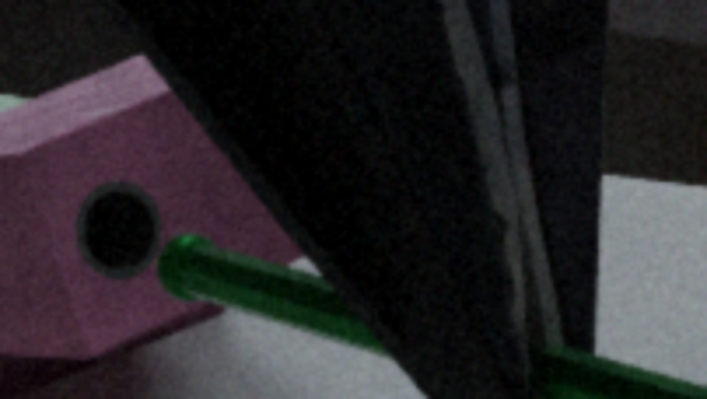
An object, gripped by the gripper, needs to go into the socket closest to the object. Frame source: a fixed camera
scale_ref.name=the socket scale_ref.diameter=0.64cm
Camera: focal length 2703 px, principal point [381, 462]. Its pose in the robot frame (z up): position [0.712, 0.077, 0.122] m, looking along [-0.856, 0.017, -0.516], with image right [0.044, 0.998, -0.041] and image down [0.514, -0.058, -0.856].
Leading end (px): [172, 261]
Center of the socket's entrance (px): [119, 230]
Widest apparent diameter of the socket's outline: 79 px
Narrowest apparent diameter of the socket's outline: 69 px
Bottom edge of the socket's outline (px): [120, 270]
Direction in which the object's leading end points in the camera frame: [-0.59, -0.22, 0.78]
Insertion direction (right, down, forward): [-0.56, -0.06, 0.83]
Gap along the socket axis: 6.7 mm
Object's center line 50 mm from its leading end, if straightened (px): [557, 261]
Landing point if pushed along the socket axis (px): [131, 262]

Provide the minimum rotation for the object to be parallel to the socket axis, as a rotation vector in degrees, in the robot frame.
[5, -8, 0]

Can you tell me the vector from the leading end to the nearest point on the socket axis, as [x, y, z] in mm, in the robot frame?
[-0.6, -0.8, 2.6]

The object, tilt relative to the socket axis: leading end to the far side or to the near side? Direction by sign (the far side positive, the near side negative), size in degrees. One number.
-3

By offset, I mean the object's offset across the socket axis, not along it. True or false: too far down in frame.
True

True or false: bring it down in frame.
False

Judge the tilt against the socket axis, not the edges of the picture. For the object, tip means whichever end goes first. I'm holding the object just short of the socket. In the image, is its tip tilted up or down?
Up

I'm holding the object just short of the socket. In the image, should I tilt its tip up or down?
Down

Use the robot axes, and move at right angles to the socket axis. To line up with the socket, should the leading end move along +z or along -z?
+z

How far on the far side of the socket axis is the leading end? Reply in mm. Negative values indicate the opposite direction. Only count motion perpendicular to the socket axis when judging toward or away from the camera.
1.1

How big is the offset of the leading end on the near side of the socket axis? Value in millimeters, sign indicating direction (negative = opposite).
-1.1
